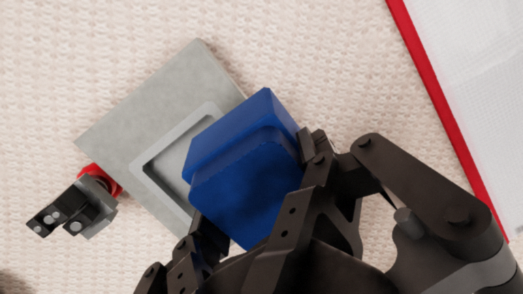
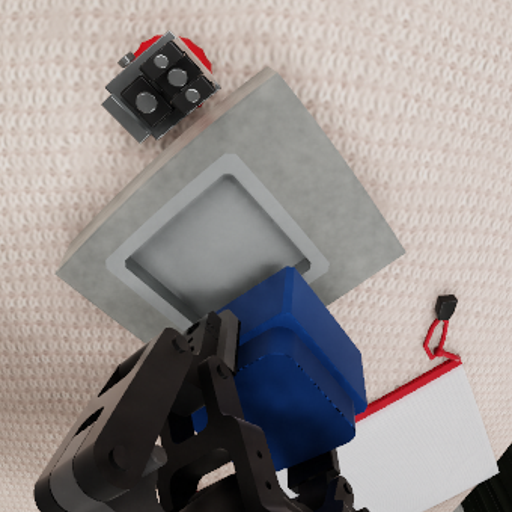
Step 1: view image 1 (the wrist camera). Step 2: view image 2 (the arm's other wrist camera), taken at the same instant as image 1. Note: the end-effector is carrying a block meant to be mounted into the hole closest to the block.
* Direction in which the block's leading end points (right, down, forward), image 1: [-0.05, -0.51, 0.86]
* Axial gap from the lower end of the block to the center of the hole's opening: 17 mm

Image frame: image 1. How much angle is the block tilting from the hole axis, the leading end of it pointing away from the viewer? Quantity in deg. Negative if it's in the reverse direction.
-12

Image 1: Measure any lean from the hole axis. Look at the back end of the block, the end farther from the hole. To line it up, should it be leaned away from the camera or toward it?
Toward it

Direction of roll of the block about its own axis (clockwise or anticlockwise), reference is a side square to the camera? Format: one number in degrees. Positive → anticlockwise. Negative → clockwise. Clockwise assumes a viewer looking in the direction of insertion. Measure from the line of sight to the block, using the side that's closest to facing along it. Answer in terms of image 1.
+33
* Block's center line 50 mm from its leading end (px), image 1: (261, 200)
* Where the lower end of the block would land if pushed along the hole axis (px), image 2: (270, 320)

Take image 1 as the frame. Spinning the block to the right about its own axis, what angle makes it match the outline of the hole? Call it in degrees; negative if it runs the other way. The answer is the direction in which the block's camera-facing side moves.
0
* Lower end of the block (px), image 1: (257, 148)
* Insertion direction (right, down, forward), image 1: [-0.11, -0.32, 0.94]

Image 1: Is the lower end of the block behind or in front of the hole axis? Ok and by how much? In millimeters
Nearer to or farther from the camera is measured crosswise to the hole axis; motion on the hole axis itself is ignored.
In front, 24 mm

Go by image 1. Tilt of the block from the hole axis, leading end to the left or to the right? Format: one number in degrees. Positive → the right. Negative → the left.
+3

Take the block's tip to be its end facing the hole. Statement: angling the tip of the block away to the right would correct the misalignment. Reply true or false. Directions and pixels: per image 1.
false
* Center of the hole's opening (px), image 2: (218, 263)
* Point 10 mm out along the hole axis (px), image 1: (204, 180)
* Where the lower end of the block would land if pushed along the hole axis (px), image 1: (255, 140)
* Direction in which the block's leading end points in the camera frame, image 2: [0.08, -0.62, 0.78]
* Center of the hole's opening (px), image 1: (205, 174)
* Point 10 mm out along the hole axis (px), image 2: (219, 275)
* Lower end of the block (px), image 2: (275, 342)

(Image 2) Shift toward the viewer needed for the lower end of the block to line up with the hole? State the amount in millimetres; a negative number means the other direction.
+37

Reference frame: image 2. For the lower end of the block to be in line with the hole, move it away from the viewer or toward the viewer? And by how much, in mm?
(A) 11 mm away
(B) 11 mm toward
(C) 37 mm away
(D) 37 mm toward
D
